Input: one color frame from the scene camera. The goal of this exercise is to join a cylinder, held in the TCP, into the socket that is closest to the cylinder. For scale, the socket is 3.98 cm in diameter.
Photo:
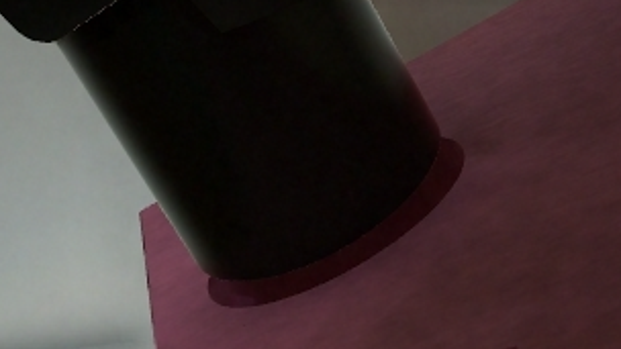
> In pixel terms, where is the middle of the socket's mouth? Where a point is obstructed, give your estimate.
(335, 220)
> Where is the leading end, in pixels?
(316, 193)
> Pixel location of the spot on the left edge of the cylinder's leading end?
(196, 264)
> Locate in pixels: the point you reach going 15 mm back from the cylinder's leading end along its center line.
(265, 106)
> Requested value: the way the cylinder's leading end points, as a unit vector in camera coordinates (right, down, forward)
[0.47, 0.76, 0.46]
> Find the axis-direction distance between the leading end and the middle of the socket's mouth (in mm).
5
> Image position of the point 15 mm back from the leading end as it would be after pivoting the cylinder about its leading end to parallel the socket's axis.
(262, 102)
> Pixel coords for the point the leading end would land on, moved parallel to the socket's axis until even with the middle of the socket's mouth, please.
(332, 220)
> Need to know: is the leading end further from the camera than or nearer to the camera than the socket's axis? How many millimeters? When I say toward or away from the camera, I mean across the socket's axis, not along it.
1 mm further
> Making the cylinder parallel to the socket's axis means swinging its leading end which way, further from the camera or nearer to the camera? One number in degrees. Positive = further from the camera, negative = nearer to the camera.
-7
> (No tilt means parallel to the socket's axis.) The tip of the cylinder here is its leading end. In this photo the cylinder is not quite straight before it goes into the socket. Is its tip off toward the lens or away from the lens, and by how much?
Away from the lens, 7°
